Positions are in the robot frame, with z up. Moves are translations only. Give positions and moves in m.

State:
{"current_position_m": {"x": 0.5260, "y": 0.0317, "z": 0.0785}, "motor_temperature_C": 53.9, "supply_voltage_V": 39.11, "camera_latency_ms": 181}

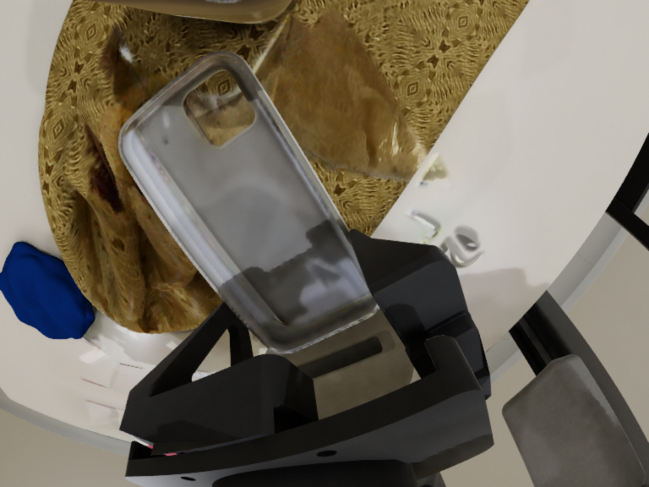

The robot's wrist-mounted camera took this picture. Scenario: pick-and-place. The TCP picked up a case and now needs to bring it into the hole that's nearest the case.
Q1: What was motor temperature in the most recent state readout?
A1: 53.9 C
